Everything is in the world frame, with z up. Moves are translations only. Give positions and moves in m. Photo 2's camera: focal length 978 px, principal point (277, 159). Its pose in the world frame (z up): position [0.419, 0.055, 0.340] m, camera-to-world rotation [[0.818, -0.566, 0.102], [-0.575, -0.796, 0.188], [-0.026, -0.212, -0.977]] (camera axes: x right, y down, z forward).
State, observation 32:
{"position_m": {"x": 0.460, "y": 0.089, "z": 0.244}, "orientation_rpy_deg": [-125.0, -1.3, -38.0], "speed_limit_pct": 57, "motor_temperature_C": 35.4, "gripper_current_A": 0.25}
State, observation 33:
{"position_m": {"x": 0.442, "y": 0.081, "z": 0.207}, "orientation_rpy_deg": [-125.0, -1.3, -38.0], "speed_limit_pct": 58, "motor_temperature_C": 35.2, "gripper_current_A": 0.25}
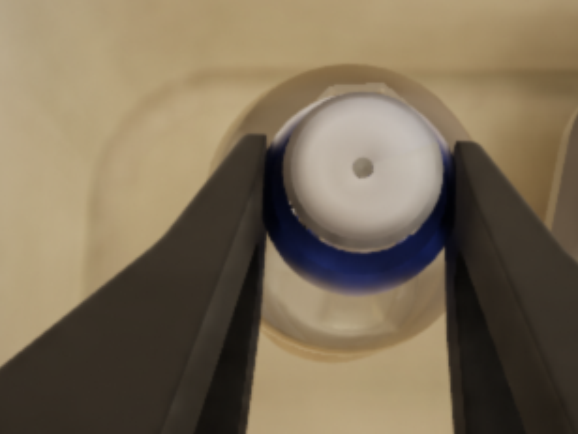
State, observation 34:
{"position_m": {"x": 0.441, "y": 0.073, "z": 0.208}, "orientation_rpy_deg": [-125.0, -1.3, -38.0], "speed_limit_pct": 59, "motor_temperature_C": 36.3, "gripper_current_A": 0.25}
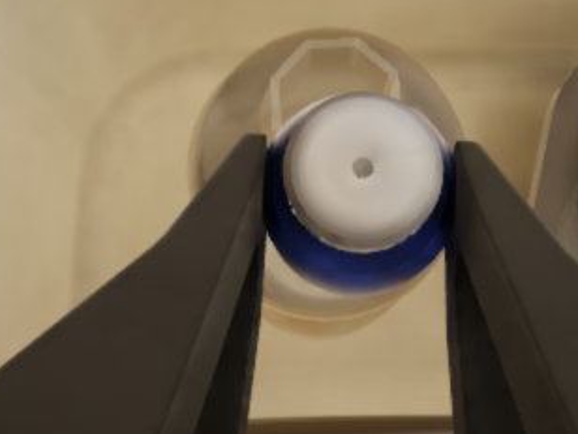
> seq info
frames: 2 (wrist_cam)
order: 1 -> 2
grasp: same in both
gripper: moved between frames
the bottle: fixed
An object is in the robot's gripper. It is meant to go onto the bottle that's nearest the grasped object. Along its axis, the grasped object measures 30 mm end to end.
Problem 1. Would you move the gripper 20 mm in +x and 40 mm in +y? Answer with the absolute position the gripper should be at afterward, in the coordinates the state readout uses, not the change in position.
{"x": 0.461, "y": 0.113, "z": 0.208}
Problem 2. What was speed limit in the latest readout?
59%
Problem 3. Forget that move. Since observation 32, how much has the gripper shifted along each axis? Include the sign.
{"x": -0.019, "y": -0.016, "z": -0.036}
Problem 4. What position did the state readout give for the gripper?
{"x": 0.441, "y": 0.073, "z": 0.208}
